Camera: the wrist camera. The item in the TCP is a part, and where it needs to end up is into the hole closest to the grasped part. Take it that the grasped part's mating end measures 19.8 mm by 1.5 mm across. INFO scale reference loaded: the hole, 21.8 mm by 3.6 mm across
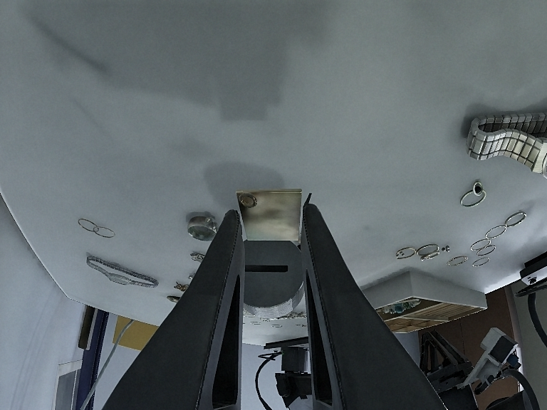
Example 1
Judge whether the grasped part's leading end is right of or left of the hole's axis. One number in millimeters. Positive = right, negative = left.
5.8
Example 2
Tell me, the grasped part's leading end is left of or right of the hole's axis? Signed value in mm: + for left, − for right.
-5.8
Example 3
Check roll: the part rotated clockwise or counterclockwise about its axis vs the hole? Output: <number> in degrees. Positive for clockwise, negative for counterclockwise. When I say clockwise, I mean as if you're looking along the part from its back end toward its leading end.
-1
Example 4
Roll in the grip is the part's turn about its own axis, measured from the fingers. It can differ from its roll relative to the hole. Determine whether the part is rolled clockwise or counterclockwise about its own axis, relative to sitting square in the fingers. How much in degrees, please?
Clockwise, 2°
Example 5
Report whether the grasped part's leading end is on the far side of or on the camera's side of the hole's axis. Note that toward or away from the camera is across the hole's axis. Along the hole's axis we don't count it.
Camera's side
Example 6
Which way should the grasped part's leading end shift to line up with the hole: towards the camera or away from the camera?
Away
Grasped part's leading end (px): (272, 239)
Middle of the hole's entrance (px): (265, 268)
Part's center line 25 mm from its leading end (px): (265, 199)
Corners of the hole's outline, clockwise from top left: (243, 264), (288, 265), (287, 272), (242, 271)
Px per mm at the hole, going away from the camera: 1.9
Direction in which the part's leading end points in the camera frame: [0.09, 0.57, 0.81]
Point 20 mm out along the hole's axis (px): (260, 250)
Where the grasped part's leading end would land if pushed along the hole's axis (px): (278, 272)
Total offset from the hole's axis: 6.7 mm
